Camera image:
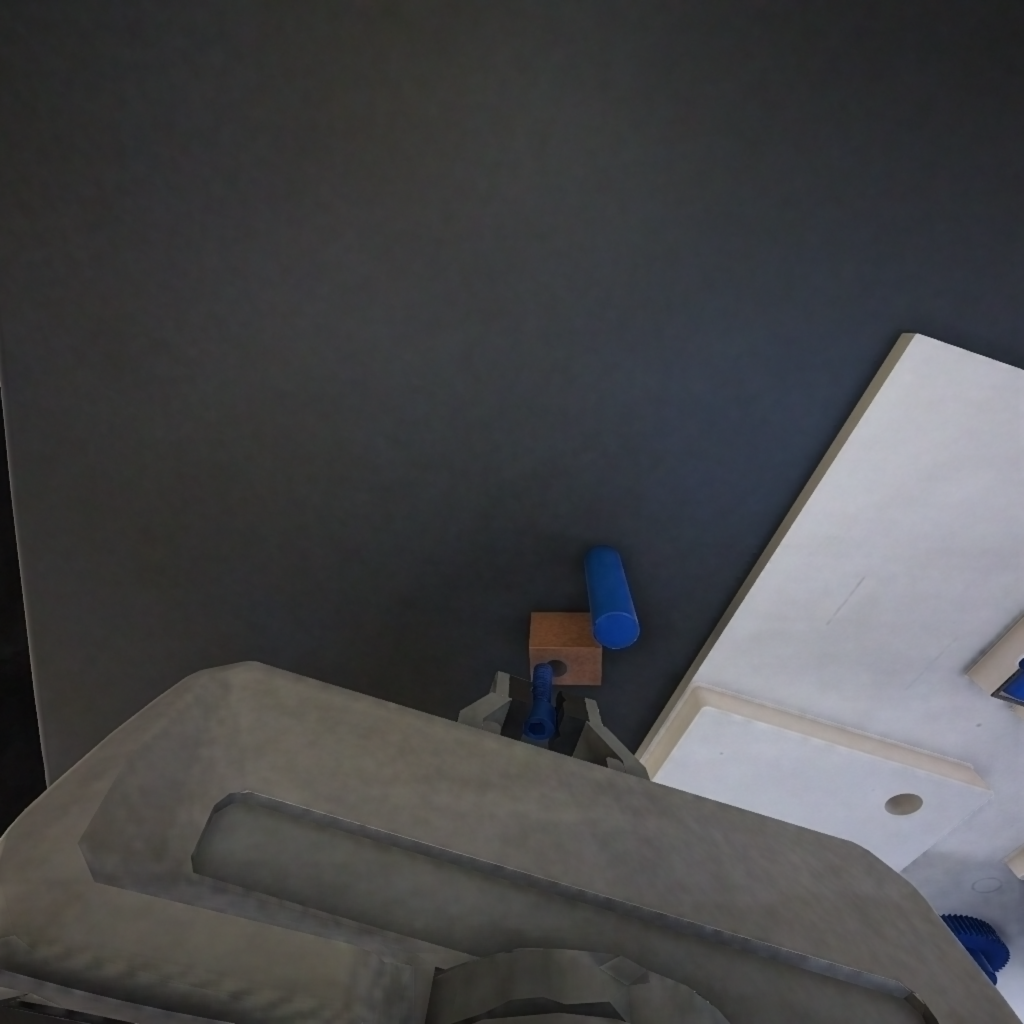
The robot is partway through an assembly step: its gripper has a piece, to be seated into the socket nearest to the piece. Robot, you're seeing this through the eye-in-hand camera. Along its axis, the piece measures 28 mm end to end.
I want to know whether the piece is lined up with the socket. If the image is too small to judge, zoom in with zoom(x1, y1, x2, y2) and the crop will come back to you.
zoom(480, 590, 620, 730)
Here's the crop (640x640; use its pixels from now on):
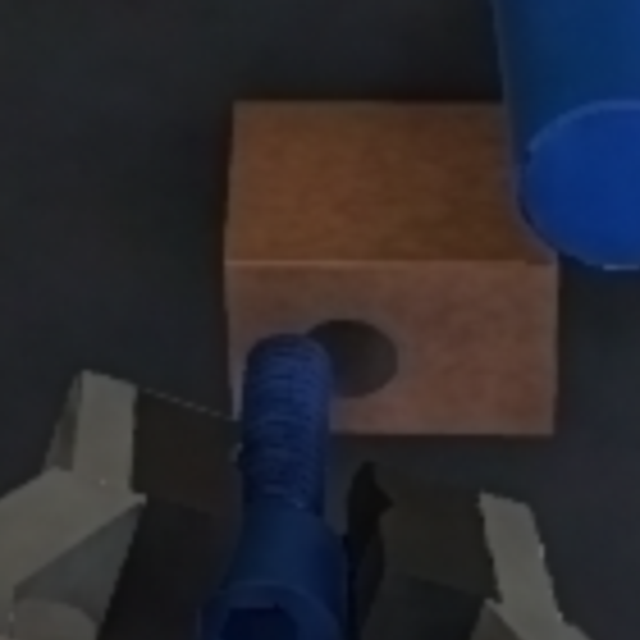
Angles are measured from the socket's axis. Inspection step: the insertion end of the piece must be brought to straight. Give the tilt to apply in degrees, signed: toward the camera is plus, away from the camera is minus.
-4°
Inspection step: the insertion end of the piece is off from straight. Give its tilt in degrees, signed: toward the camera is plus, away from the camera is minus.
4°
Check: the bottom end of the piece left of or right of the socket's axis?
left
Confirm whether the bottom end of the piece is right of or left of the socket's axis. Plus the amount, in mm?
5 mm left
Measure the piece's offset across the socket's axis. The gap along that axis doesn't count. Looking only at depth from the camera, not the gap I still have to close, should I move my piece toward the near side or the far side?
Toward the far side.
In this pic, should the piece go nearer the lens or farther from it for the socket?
Farther
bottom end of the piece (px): x=289, y=365
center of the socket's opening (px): x=346, y=359
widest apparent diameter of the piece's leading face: 89 px
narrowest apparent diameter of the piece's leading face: 63 px
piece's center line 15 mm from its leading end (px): x=280, y=499
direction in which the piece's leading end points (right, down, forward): [0.11, -0.46, 0.88]
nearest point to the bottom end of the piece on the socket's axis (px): x=346, y=411
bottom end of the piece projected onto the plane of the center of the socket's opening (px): x=290, y=314
